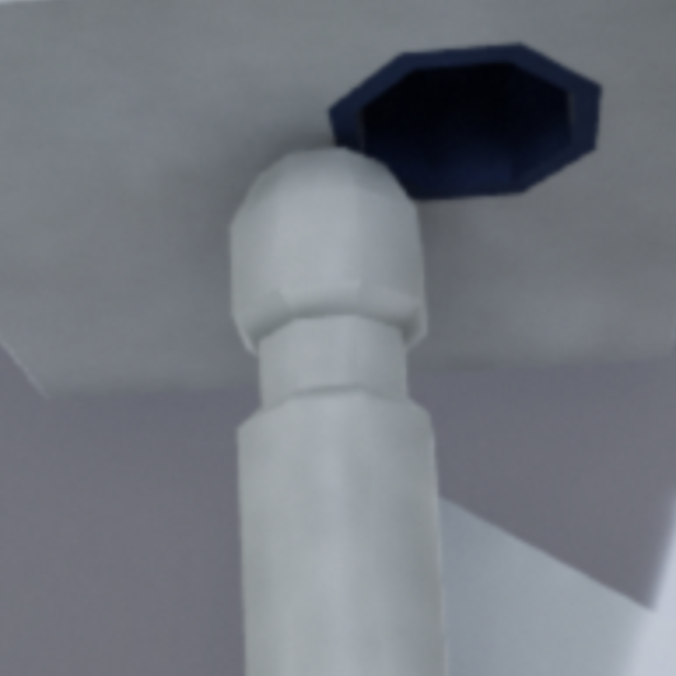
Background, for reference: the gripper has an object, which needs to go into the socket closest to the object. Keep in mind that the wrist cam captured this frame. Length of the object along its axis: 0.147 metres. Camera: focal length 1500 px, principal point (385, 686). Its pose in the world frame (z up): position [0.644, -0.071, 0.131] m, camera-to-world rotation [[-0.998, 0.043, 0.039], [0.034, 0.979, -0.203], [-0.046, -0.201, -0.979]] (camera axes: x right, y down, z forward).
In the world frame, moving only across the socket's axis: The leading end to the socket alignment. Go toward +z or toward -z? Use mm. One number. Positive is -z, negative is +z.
-2.2

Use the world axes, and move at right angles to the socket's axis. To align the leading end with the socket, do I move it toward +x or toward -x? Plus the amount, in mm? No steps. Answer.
-x, 9.3 mm

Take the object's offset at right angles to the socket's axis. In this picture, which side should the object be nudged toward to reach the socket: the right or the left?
It should be nudged toward the right.

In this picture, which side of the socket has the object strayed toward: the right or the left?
It has strayed toward the left.

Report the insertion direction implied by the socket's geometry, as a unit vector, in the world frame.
[0.00, -1.00, 0.00]

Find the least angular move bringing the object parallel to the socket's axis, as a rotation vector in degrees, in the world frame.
[1, 0, -1]

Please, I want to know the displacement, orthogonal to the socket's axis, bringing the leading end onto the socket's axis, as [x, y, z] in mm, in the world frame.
[-9.3, 0.0, 2.2]

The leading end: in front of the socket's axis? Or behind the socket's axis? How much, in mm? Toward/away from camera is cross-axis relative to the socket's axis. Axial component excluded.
Behind, 2.4 mm

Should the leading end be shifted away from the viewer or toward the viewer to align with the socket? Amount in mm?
Toward, 2.4 mm

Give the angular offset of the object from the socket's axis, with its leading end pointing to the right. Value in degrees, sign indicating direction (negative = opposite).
-1
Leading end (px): (324, 179)
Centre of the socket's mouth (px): (465, 129)
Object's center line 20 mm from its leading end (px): (339, 469)
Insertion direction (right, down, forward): [-0.03, -0.98, 0.20]
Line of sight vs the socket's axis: 58°
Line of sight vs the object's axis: 61°
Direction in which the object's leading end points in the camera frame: [-0.05, -0.98, 0.19]
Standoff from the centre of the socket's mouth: 1.7 mm
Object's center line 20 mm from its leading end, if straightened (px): (332, 468)
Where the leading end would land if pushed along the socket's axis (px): (324, 156)
